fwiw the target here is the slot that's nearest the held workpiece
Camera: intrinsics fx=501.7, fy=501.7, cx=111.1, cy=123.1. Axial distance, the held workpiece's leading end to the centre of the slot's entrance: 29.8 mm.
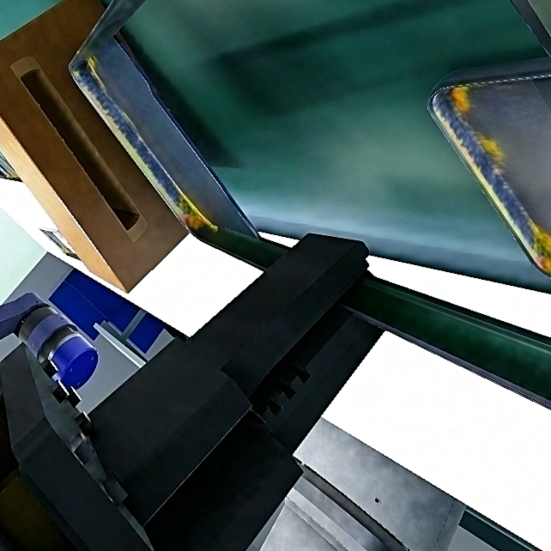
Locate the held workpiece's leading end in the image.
(137, 148)

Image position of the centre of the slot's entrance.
(83, 150)

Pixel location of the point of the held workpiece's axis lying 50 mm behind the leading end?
(183, 147)

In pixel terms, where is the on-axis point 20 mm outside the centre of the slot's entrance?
(103, 150)

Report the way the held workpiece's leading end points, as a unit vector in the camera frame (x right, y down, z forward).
[-0.19, 0.05, 0.98]

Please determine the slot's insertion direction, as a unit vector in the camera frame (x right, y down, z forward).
[-0.42, 0.05, 0.91]

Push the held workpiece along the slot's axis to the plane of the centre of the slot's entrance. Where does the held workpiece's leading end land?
(104, 149)

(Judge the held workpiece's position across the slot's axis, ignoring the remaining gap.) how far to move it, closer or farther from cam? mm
closer, 9.5 mm

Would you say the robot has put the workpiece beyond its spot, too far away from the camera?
Yes

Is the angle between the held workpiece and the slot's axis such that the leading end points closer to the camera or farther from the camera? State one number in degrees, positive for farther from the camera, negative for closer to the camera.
13

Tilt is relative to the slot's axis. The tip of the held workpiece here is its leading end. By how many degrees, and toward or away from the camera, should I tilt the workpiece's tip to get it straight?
13 degrees, toward the camera.

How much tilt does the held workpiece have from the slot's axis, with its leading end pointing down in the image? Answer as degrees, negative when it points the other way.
0

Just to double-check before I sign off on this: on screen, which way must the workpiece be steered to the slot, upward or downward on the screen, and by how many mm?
Downward, 0.7 mm

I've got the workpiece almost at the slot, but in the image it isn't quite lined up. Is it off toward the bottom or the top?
top
